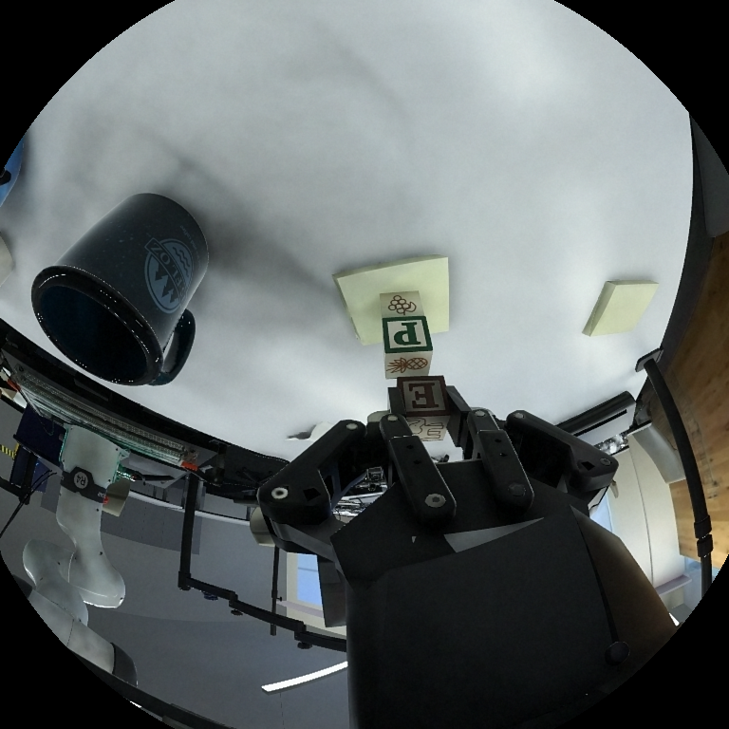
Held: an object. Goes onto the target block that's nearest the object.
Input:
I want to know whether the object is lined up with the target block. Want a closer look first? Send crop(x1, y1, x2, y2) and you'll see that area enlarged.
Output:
crop(350, 330, 480, 460)
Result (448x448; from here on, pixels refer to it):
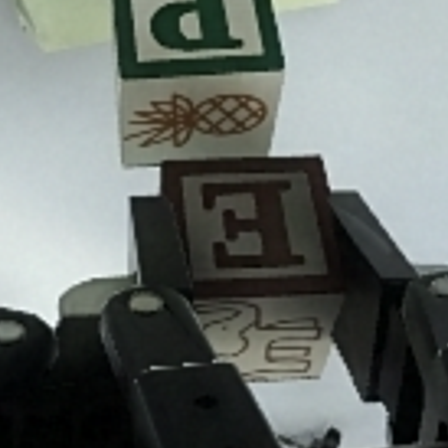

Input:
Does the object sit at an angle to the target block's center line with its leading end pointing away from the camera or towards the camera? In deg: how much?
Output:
9° away

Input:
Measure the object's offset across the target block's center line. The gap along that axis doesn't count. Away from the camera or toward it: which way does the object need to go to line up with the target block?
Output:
toward

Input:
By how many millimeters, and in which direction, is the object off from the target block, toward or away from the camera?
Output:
12.7 mm away from the camera

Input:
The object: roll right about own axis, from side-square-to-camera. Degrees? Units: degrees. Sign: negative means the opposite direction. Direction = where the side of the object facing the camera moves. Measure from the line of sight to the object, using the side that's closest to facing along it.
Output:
+11

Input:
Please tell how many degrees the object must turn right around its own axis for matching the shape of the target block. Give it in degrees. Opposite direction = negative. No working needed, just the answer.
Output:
-1

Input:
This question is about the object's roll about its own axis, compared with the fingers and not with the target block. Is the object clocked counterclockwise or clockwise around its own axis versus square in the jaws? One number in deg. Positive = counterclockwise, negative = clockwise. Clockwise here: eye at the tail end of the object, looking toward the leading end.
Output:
+1
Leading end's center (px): (234, 208)
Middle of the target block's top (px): (199, 121)
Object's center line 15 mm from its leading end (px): (244, 273)
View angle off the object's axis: 52°
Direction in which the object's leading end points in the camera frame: [0.01, -0.72, 0.70]
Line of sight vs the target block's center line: 56°
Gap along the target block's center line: 12.1 mm
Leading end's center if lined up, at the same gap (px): (207, 177)
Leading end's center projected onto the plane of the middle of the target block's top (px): (227, 155)
